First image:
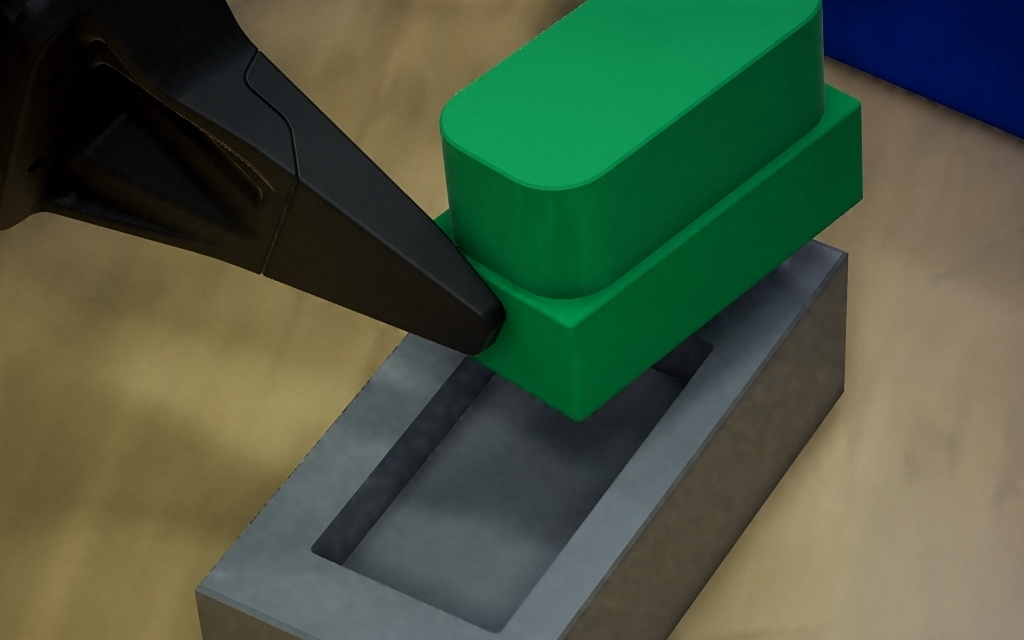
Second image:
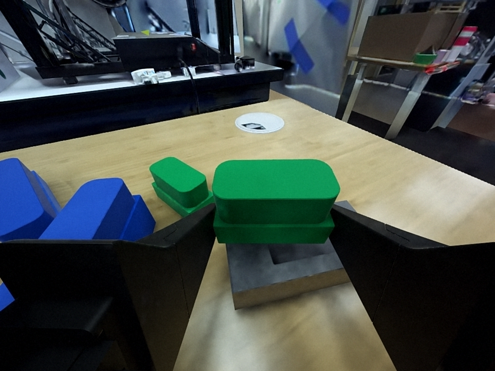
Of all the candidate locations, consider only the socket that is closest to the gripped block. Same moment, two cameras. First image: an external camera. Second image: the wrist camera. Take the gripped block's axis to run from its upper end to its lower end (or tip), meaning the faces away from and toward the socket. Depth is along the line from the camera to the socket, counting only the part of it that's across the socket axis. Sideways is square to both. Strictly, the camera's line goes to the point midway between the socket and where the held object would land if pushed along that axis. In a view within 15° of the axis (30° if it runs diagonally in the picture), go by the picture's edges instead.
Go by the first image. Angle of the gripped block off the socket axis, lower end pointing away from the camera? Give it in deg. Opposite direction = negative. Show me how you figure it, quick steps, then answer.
If it were straight, the gripped block would be seen about 44° from end-on
It's seen about 48° from end-on
Its upper end leans 48 - 44 = 4° away from the camera, so its lower end points toward the camera
=> -4
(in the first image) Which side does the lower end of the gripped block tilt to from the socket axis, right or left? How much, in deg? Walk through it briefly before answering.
Lower end at (647, 262)
30 mm back along its center line: (636, 106)
If it were straight, that would be at (643, 115)
The difference has a component of 6.8 px left
At about 7.01 px/mm, that's 6.8 / 7.01 = 1.0 mm
Its upper end leans asin(1.0 / 30) = 2° that way, so its lower end points right
=> right, 2 degrees
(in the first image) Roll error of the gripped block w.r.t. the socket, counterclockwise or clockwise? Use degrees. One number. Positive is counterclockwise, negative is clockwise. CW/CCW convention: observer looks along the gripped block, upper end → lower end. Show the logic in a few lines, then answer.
Across its lower end, its midline runs from (500, 376) to (786, 155)
Matched to the socket, that would run from (538, 394) to (749, 139)
So it's rolled about 13° clockwise
=> -13
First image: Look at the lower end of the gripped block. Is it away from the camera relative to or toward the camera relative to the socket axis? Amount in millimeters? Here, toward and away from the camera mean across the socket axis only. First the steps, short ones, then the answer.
The first image: lower end at (647, 262), socket at (516, 445)
The second image: lower end at (269, 220), socket at (309, 233)
Let g be the gap along the axis, d the offset away from the first image's camera, and s the offset to the right in the first image
s ≈ 20.5 mm
In the first image it looks 25.9 mm out along the axis: 0.66 g + 0.75 d - 0.02 s = 25.9
In the second image it looks -3.5 mm out along the axis: 0.6 g - 0.77 d + 0.2 s = -3.5
Solving: g = 15.2 mm, d = 21.7 mm
=> away, 21.7 mm
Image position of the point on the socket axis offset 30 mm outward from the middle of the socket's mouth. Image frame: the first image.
(507, 305)
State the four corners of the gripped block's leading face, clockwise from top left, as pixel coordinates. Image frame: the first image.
(423, 329), (710, 114), (866, 197), (579, 424)
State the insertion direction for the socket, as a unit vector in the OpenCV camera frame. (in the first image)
[0.04, 0.69, 0.72]
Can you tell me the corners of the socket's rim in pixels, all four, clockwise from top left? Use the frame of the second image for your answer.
(260, 222), (337, 209), (365, 245), (273, 264)
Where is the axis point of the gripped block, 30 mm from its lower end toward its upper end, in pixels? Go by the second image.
(272, 189)
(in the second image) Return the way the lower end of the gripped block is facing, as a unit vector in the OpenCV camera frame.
[0.03, 0.69, 0.72]
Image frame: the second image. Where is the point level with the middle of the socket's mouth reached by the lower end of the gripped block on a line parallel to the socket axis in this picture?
(267, 234)
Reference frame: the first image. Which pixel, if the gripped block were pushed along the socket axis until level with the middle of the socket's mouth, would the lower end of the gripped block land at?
(649, 332)
